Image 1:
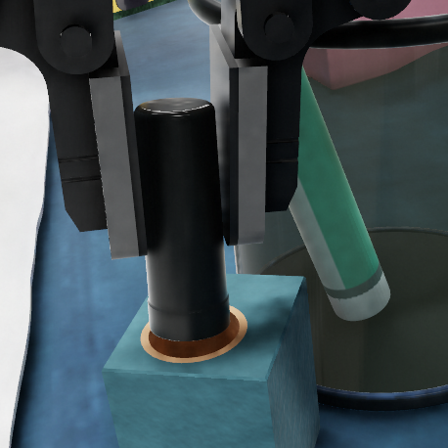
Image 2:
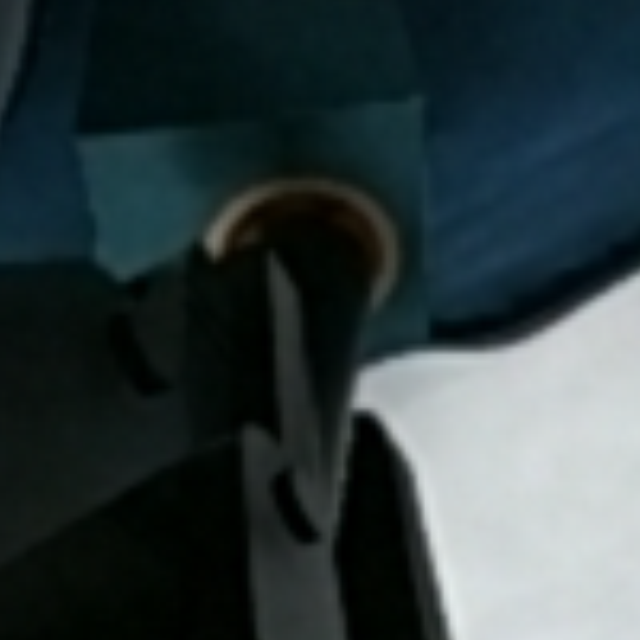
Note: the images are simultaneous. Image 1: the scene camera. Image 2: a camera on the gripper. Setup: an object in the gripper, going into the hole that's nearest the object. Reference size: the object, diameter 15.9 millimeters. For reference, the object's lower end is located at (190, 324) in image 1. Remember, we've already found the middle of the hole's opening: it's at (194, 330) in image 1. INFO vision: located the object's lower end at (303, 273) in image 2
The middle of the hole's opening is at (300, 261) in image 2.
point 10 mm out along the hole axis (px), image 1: (186, 288)
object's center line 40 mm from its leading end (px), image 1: (175, 127)
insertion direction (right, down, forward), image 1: [0.08, 0.86, 0.51]
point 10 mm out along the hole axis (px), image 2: (305, 315)
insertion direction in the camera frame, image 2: [0.02, -0.60, 0.80]
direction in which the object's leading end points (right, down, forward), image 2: [0.19, -0.58, 0.79]
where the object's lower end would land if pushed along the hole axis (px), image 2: (302, 265)
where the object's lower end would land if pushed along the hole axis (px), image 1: (191, 331)
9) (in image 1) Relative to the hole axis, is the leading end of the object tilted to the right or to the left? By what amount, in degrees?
left, 4.9°
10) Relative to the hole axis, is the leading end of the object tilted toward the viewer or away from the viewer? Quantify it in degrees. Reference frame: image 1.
toward, 8.7°
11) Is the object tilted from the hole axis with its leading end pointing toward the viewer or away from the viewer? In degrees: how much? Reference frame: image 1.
toward, 8.7°
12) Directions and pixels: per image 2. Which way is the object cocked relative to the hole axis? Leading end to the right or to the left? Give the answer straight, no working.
right
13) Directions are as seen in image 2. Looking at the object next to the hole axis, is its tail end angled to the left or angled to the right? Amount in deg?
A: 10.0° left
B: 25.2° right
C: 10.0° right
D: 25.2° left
A
